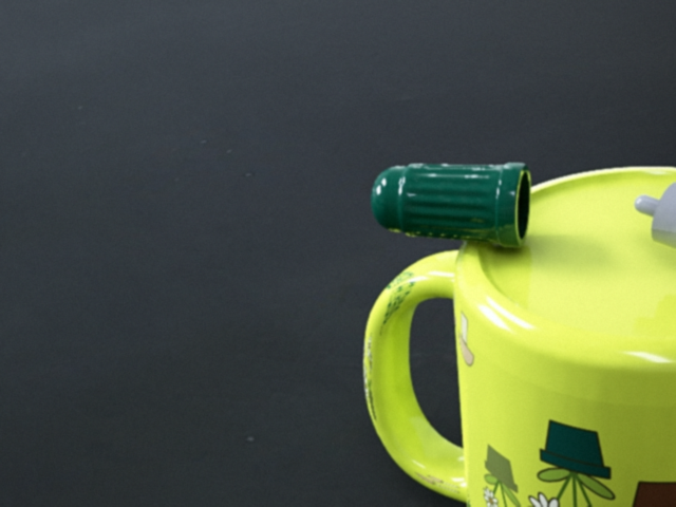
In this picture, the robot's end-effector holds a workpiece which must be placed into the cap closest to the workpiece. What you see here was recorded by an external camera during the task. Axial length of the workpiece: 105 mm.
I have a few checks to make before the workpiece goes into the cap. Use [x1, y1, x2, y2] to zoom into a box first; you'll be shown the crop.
[406, 50, 676, 320]
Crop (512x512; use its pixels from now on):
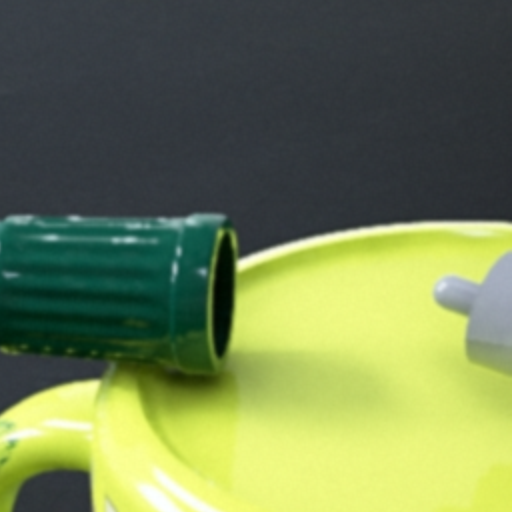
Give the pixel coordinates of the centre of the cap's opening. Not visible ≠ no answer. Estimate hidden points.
(223, 295)
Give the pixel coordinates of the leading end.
(434, 287)
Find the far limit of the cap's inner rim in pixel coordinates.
(234, 295)
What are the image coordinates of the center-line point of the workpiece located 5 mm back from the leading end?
(475, 301)
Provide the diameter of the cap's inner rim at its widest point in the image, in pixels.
127
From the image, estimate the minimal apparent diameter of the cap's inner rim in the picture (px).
23
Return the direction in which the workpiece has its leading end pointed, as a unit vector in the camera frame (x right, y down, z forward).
[-0.77, -0.33, 0.54]
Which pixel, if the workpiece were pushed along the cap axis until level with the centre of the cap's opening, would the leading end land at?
(217, 276)
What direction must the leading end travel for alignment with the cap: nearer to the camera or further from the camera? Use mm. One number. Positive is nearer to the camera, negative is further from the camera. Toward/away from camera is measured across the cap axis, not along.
-5
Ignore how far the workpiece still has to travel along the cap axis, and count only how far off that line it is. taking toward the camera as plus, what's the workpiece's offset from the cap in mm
+5 mm
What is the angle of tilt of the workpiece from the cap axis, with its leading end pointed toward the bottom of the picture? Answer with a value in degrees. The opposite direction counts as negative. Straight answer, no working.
-15
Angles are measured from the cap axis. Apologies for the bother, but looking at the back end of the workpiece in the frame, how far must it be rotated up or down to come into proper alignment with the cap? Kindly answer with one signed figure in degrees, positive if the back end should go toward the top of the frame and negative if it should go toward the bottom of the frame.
+15°
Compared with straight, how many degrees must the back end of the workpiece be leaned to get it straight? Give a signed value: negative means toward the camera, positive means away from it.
+17°
